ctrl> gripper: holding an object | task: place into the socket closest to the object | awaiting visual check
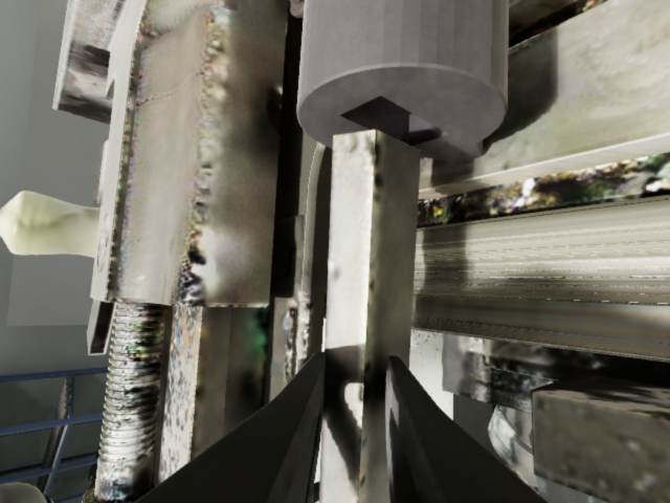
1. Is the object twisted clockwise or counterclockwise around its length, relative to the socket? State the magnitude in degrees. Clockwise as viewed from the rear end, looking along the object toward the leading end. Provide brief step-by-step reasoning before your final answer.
Across its leading end, its midline runs from [360, 145] to [401, 140]
Matched to the socket, that would run from [363, 146] to [398, 139]
So it's rolled about 14° clockwise
Answer: clockwise, 14°
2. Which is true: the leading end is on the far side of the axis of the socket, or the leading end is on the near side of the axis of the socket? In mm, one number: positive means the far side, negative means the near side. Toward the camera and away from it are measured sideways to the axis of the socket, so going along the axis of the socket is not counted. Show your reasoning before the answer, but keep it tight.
Leading end at [380, 143], socket at [396, 125]
Gap along the axis ≈ 4.8 mm
Pushed straight in, it lands at [380, 128]
Its miss has a component of 3.0 px to the far side
Scale that way ≈ 1.41 px/mm
Offset = 3.0 / 1.41 = 2.1 mm
Answer: 2.1
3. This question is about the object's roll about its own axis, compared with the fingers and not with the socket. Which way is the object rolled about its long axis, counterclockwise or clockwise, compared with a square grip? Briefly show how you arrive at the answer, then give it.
Across its leading end, its midline runs from [360, 145] to [401, 140]
Square in the fingers, that would run from [356, 142] to [403, 143]
So it's rolled about 33° counterclockwise
Answer: counterclockwise
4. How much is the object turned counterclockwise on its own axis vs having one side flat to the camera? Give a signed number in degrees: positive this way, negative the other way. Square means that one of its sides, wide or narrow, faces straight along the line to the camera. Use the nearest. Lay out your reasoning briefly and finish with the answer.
Across its leading end, its midline runs from [360, 145] to [401, 140]
Square to the camera, that would run from [356, 142] to [403, 143]
So it's rolled about 30° counterclockwise
Answer: 30
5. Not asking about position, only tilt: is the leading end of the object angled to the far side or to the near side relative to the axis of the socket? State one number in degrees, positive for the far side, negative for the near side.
-9
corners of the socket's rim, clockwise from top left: [339, 115], [380, 95], [449, 134], [408, 147]
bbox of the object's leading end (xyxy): [332, 128, 421, 154]
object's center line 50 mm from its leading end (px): [372, 300]
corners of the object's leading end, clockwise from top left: [332, 134], [375, 128], [421, 150], [383, 154]
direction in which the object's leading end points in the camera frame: [0.04, -1.00, -0.07]
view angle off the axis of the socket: 65°
